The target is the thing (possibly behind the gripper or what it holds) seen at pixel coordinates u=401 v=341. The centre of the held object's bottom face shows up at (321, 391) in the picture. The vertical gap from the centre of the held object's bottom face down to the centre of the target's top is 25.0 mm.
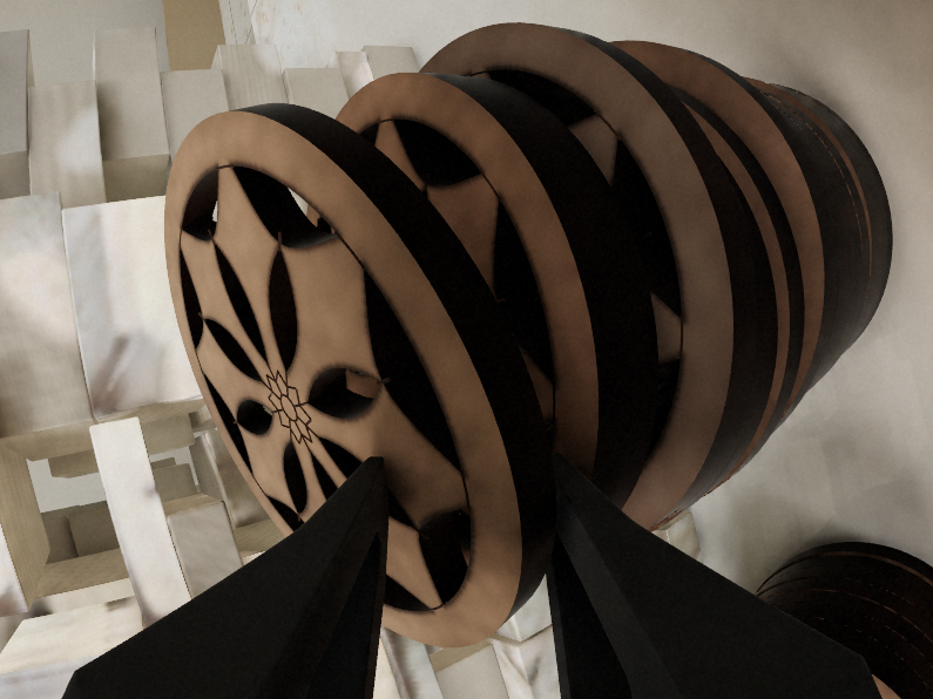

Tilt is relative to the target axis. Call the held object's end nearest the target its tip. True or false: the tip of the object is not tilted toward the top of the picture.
False

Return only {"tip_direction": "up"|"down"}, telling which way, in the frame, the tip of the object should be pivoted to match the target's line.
{"tip_direction": "down"}

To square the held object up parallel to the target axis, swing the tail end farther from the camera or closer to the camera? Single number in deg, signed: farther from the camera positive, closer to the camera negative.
7

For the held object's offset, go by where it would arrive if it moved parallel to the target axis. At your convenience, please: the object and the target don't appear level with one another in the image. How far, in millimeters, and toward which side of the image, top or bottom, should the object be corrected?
Toward the top, 7 mm

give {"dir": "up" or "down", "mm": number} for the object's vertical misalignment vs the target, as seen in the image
{"dir": "down", "mm": 7}
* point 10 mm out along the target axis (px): (367, 349)
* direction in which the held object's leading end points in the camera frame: [0.72, -0.32, 0.62]
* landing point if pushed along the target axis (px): (411, 368)
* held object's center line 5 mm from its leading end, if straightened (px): (302, 395)
